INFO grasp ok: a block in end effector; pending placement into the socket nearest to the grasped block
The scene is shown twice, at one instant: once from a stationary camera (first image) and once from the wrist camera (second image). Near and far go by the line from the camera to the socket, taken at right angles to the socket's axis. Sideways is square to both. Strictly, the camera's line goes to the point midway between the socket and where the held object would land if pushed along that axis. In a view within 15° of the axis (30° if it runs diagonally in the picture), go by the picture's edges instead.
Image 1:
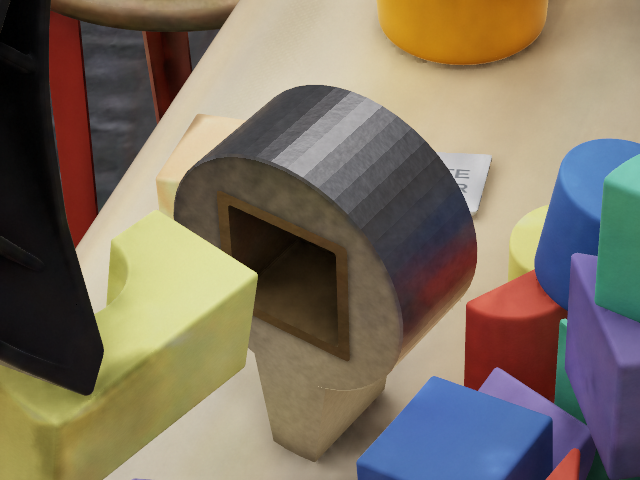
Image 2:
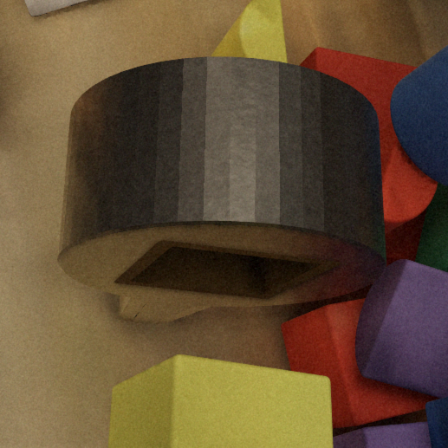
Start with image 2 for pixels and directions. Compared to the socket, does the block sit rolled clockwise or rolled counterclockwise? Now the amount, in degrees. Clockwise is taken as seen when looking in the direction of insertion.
Clockwise, 7 deg
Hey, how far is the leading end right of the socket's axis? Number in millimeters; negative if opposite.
0
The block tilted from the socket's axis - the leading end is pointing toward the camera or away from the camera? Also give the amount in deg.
Away, 6 deg
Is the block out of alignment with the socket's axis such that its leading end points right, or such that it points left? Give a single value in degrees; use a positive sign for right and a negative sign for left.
0
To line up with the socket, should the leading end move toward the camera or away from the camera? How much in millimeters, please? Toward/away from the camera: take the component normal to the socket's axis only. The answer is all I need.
Away, 15 mm
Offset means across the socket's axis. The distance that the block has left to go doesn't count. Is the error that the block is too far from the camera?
No
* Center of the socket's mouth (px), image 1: (283, 276)
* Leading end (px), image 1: (202, 287)
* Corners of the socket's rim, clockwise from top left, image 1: (227, 204), (335, 253), (338, 348), (234, 298)
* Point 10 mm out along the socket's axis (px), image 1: (262, 296)
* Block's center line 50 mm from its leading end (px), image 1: (74, 381)
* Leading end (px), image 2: (217, 380)
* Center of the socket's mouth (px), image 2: (221, 273)
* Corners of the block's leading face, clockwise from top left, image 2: (110, 385), (176, 351), (332, 374), (249, 402)
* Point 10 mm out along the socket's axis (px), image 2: (220, 312)
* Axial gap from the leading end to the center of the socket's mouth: 28 mm
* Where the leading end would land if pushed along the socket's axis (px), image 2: (219, 256)
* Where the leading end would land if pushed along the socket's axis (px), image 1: (264, 230)
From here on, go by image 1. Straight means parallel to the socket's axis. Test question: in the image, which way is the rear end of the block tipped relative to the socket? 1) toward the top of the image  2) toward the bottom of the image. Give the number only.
1
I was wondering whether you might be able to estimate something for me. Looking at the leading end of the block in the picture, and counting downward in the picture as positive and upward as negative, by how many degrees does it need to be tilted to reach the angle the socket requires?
-5°
